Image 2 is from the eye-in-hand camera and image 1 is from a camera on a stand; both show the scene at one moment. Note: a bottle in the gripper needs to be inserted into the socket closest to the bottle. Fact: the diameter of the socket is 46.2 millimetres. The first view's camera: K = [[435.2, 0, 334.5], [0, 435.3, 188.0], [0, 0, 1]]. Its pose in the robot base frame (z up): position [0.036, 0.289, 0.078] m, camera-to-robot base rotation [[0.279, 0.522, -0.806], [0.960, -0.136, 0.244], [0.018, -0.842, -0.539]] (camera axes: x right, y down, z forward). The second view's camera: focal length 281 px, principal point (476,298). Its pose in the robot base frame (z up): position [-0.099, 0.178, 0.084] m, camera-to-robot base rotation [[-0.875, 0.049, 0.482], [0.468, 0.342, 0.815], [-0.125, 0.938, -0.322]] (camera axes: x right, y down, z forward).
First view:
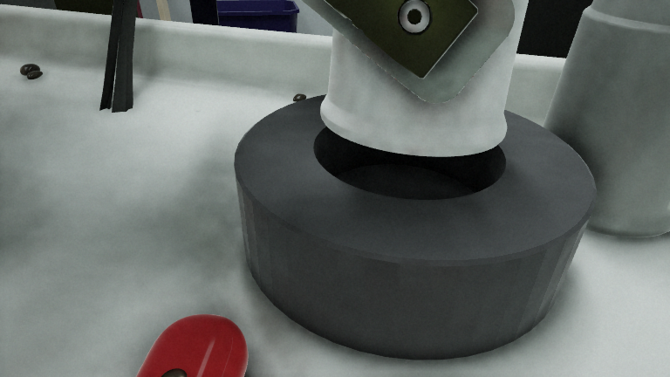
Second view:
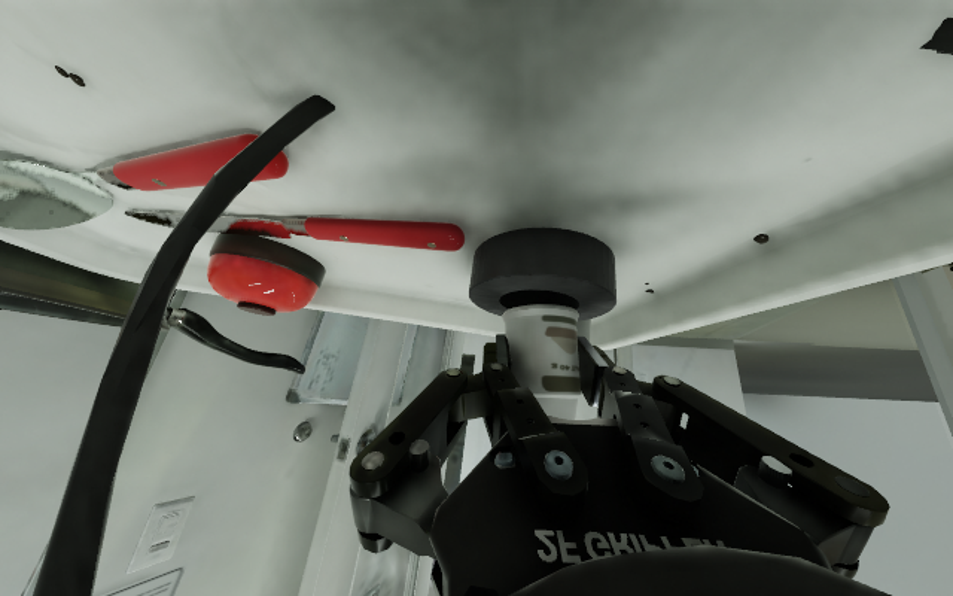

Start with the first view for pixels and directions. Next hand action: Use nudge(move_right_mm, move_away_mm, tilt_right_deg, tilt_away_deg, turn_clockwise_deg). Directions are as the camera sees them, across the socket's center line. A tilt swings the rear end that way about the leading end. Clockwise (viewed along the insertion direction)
nudge(0.1, -1.1, -1, -6, 0)
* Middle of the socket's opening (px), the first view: (407,147)
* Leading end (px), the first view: (410,121)
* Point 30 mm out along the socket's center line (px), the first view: (423,18)
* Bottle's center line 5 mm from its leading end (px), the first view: (413,101)
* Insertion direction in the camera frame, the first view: [-0.02, 0.84, 0.54]
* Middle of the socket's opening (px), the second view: (538,304)
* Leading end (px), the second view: (539,314)
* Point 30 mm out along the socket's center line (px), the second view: (535,354)
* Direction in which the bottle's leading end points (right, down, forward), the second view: [0.03, -0.95, 0.30]
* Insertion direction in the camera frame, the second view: [0.13, -0.94, 0.32]
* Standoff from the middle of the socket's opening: 0.6 cm
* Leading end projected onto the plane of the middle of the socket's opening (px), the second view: (539,304)
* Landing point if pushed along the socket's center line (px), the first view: (407,145)

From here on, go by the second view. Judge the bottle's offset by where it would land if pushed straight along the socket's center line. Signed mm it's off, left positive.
-1 mm

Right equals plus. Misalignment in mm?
1 mm

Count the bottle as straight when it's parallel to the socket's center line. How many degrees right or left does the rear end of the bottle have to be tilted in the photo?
5° left.
